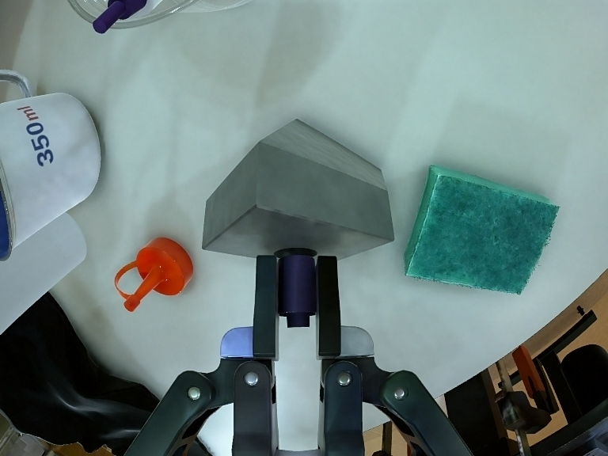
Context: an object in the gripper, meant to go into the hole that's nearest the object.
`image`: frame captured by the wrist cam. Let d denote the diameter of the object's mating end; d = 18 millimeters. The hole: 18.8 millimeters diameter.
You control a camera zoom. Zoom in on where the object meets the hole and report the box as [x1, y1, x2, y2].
[210, 210, 350, 350]
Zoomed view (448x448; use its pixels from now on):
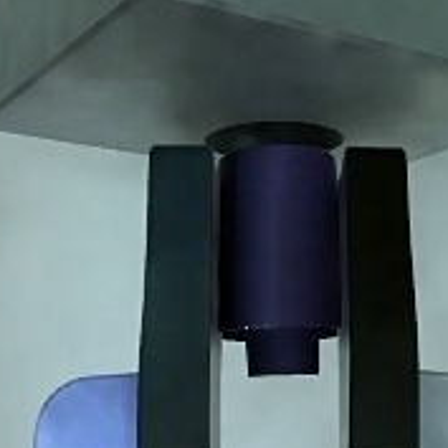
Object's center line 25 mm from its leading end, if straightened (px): [281, 352]
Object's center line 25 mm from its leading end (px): [282, 351]
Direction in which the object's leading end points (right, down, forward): [-0.04, -0.93, 0.37]
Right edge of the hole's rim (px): [343, 140]
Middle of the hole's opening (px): [273, 141]
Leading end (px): [276, 160]
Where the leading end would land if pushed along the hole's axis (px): [276, 137]
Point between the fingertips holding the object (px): [281, 182]

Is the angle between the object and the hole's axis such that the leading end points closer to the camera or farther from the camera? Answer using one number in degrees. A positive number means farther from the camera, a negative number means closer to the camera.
1

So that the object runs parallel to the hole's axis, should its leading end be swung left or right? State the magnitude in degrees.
0 deg

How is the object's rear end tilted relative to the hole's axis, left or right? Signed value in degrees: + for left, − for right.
0
